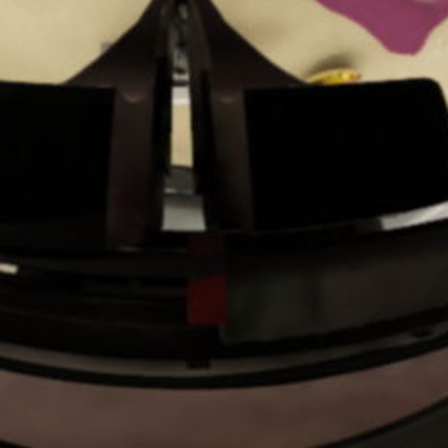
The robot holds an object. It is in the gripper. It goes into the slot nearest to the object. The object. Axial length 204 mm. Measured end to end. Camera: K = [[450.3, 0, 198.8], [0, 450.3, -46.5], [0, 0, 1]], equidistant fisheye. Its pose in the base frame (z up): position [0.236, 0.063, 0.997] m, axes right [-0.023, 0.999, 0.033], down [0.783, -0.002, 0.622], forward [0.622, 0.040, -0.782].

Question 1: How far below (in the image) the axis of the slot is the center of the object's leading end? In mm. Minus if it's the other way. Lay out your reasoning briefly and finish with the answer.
Leading end at (181, 74), slot at (178, 82)
Gap along the axis ≈ 0.4 mm
Pushed straight in, it lands at (181, 74)
Its miss has a component of 8.1 px toward the top of the picture
Scale that way ≈ 1.7 px/mm
Offset = 8.1 / 1.7 = 4.8 mm
Answer: -4.8
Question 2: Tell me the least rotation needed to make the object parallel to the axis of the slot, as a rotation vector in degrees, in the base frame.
[0, 4, 0]
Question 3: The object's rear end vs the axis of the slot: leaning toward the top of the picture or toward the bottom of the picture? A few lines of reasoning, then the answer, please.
Leading end at (181, 74)
50 mm back along its center line: (181, 53)
If it were straight, that would be at (182, 59)
The difference has a component of 6.3 px toward the top of the picture
At about 2.08 px/mm, that's 6.3 / 2.08 = 3.0 mm
Its rear end leans asin(3.0 / 50) = 3° that way, so its leading end points toward the bottom of the picture
Answer: up
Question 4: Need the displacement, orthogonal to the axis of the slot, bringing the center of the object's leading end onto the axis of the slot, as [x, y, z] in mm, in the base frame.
[2.2, -1.8, 4.2]
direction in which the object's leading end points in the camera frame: [-0.04, 0.46, 0.89]
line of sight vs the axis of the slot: 7°
